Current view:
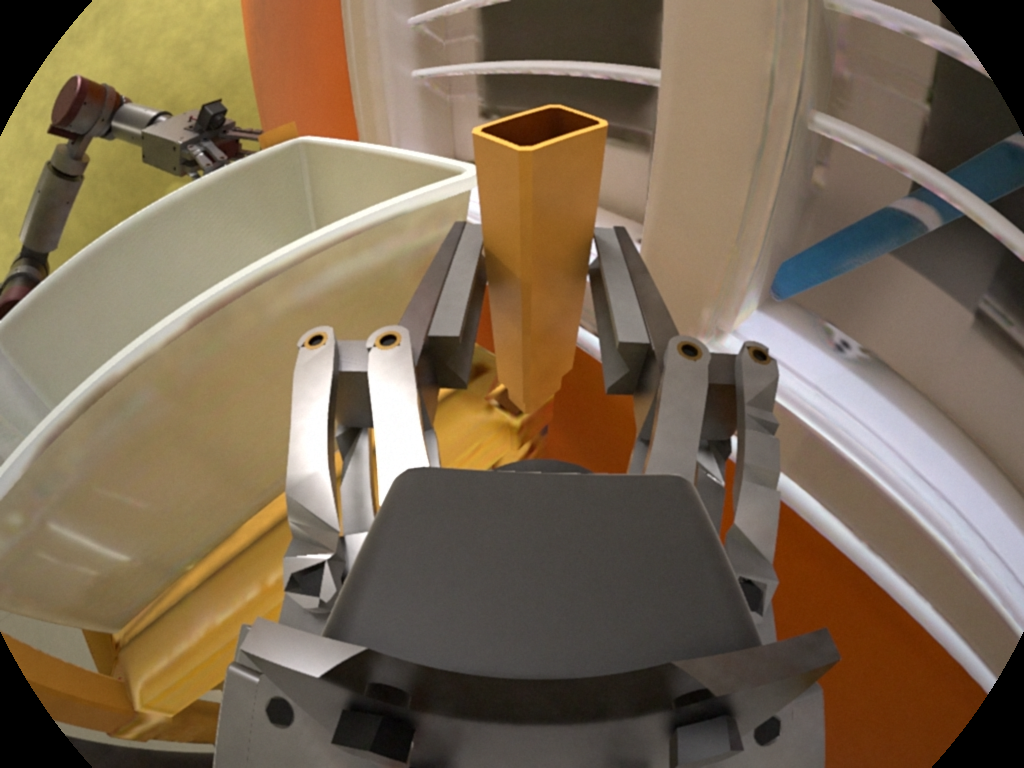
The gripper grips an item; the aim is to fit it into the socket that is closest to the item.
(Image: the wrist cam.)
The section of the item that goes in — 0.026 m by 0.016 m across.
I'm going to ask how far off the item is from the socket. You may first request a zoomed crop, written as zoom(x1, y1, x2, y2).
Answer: zoom(370, 200, 660, 490)
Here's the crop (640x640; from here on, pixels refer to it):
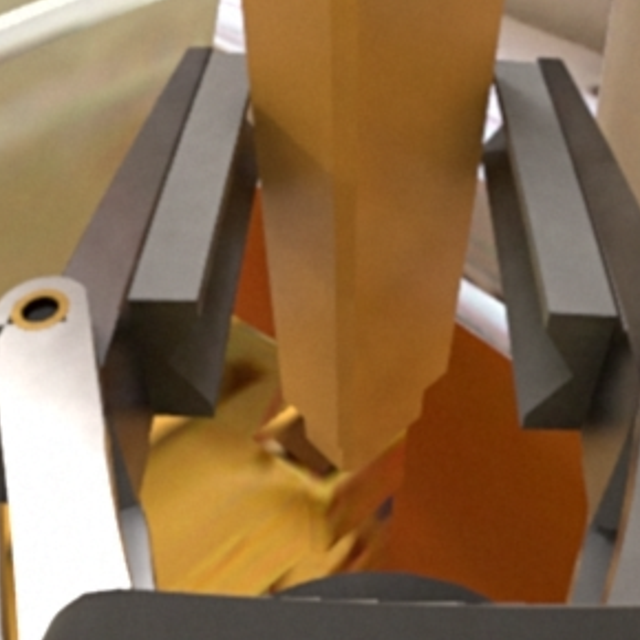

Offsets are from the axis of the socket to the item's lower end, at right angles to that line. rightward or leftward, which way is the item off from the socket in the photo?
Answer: rightward

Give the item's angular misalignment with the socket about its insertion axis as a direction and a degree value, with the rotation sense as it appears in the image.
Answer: clockwise 5 deg
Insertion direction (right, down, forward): [0.03, 0.70, 0.71]

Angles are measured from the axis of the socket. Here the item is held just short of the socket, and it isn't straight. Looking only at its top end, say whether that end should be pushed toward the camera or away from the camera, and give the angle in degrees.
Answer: Away from the camera, 13°
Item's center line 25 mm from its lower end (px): [366, 364]

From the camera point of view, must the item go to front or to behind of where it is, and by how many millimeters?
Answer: To behind, 7.9 mm

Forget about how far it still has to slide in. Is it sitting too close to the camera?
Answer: Yes
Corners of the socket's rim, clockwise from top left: [268, 437], [340, 381], [389, 412], [317, 472]
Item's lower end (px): [364, 422]
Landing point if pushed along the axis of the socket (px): [363, 447]
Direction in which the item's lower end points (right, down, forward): [0.03, 0.52, 0.85]
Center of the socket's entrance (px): [329, 424]
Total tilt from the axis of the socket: 13 deg
